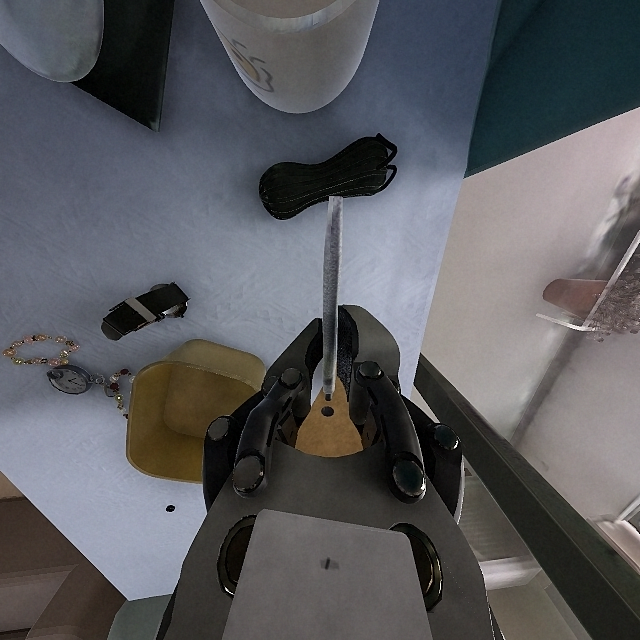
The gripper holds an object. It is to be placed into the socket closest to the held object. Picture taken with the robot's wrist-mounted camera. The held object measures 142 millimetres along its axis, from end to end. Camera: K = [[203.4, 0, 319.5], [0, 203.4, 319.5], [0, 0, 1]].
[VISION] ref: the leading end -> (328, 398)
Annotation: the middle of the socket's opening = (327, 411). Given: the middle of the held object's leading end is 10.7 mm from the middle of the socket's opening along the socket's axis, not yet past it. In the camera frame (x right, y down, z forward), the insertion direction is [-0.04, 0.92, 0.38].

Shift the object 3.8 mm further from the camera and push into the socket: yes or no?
No. That move goes the wrong way. Tilt the object's tail end 9° further from the camera, pivoting on its leading end. Shift the object 3.8 mm nearer to the camera. Then guide it straight in.

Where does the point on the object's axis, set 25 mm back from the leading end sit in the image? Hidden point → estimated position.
(329, 376)

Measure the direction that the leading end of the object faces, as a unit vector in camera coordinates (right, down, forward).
[0.00, 0.85, 0.52]

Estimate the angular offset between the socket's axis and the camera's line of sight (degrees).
44

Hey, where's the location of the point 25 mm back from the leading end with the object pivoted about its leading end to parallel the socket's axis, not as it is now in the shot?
(330, 373)

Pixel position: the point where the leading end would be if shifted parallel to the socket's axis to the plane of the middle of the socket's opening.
(327, 407)
